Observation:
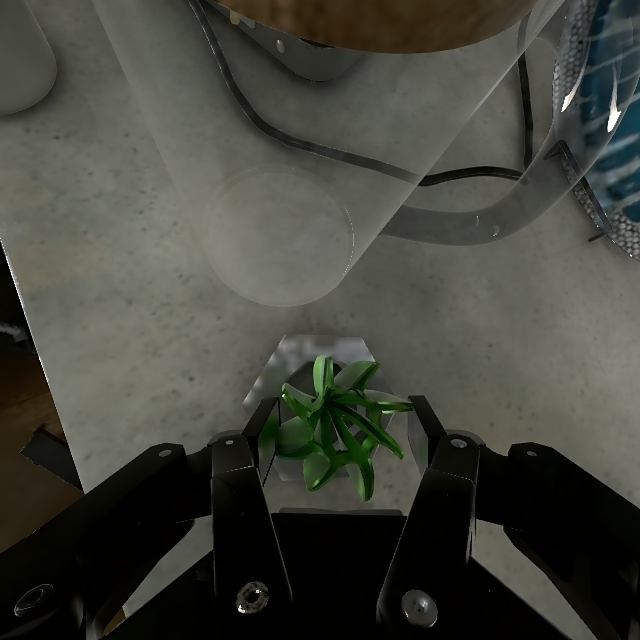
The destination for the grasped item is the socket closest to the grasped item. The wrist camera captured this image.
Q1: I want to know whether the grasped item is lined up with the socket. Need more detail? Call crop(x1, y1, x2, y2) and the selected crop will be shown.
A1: crop(230, 300, 410, 480)
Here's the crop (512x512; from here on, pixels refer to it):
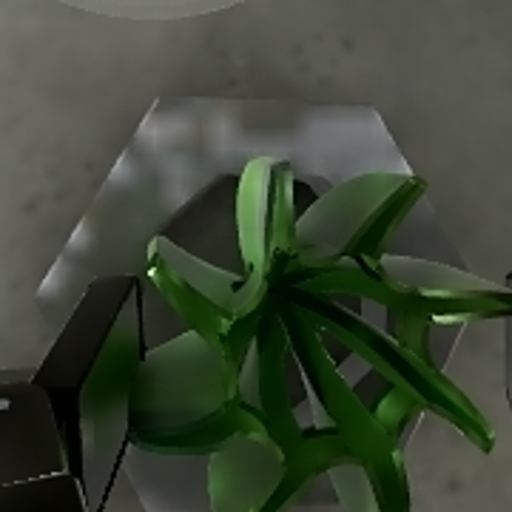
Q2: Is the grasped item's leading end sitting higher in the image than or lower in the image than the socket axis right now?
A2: Higher
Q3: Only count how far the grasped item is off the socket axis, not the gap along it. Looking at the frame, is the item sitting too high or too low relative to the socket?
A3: Too high
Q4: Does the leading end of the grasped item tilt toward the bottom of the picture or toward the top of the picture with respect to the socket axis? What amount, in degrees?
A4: Up, 9°
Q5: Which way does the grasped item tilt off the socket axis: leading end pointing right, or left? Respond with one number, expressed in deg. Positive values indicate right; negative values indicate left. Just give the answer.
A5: 1
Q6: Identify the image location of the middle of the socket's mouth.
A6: [267, 295]
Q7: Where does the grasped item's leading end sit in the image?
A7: [271, 290]
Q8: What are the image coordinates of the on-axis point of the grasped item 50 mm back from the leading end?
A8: [334, 366]
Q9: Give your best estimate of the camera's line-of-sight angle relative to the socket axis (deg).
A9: 12°
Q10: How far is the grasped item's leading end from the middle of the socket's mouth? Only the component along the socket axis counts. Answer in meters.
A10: Hard to tell when looking along the axis: about 0.0000 to 0.0130 m. A side view would help.
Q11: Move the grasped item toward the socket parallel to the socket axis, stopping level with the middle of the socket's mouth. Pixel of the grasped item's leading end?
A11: [268, 289]
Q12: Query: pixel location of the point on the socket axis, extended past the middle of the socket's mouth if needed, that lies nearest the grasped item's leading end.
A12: [270, 296]
